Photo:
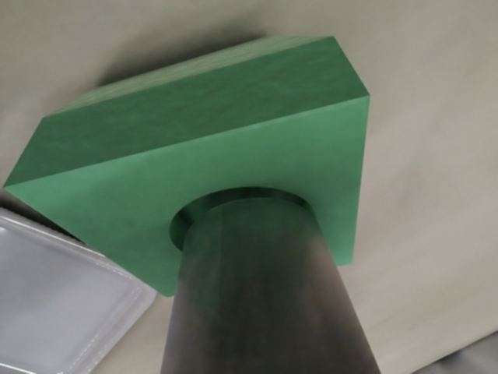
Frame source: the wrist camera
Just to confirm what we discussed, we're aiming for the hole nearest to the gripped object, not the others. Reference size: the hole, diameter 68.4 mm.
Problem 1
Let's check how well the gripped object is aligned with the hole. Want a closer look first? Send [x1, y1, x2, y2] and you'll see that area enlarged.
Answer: [150, 74, 450, 374]
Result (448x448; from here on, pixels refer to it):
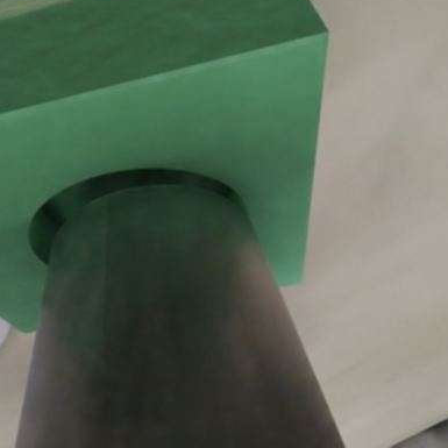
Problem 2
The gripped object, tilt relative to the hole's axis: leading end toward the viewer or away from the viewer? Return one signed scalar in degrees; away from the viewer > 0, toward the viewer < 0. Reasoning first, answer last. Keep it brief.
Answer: If it were straight, the gripped object would be seen about 61° from end-on
It's seen about 58° from end-on
Its tail end leans 61 - 58 = 3° toward the viewer, so its leading end points away from the viewer
Answer: 3
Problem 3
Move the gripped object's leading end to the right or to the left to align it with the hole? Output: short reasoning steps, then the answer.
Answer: Leading end at (153, 244), hole at (140, 237)
Gap along the axis ≈ 3.1 mm
Pushed straight in, it lands at (152, 236)
Its miss has a component of 11.8 px to the right
Scale that way ≈ 3.18 px/mm
Offset = 11.8 / 3.18 = 3.7 mm
Answer: Left
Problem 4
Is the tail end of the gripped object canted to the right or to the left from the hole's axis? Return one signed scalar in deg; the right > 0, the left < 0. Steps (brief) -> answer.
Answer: Leading end at (153, 244)
30 mm back along its center line: (163, 341)
If it were straight, that would be at (164, 344)
The difference has a component of 0.7 px to the left
At about 3.77 px/mm, that's 0.7 / 3.77 = 0.2 mm
Its tail end leans asin(0.2 / 30) = 0° that way
Answer: 0
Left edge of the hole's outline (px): (31, 248)
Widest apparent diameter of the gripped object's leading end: 195 px
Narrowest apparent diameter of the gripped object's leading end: 108 px
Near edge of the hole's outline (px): (132, 169)
